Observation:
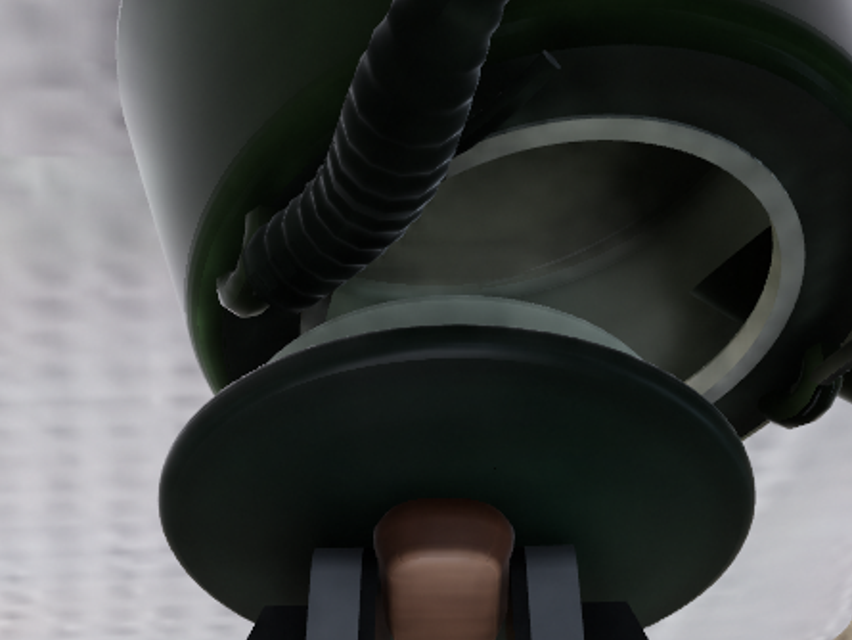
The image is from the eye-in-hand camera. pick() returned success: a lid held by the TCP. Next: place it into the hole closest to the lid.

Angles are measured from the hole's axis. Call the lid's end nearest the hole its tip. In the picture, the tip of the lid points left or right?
right
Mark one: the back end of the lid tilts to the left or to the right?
left
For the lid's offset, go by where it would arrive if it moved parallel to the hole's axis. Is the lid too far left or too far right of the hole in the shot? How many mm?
Left, 13.9 mm
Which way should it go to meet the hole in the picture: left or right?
Right
